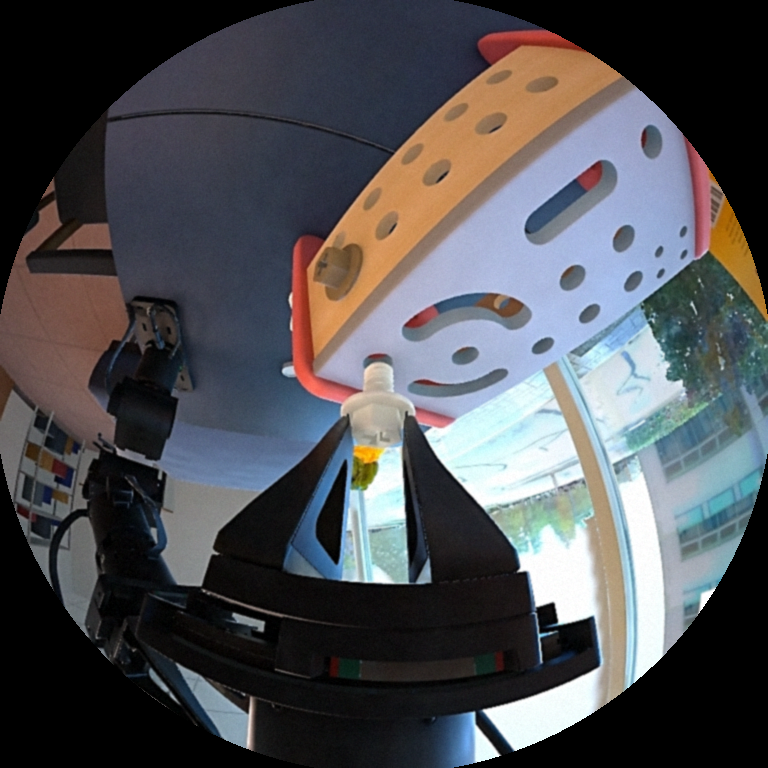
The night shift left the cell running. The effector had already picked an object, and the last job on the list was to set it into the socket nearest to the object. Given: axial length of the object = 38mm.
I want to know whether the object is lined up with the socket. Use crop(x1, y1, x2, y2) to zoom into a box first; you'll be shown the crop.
crop(280, 330, 440, 490)
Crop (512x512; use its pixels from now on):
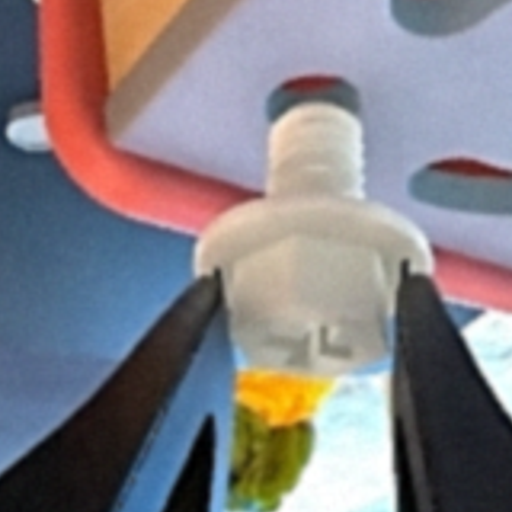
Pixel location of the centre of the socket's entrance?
(312,106)
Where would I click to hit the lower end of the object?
(319,124)
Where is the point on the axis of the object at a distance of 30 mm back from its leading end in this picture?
(315,292)
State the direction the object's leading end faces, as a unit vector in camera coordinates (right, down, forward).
[0.01, -0.79, 0.61]
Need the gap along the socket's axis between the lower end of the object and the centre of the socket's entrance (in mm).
4.0 mm
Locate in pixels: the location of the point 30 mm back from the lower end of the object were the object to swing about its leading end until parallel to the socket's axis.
(341,300)
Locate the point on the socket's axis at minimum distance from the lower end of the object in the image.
(315,126)
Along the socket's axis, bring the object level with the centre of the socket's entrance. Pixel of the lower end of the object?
(316,104)
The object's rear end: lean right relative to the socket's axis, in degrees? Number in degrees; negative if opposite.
-6
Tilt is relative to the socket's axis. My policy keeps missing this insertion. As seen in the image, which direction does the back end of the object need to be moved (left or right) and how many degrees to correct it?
Right, 6 degrees
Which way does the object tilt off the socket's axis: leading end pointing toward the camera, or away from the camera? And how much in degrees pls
Away, 6°
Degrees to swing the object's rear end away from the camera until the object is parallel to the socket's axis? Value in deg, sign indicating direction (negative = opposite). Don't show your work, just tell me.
6
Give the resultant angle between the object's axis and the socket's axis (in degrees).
9°
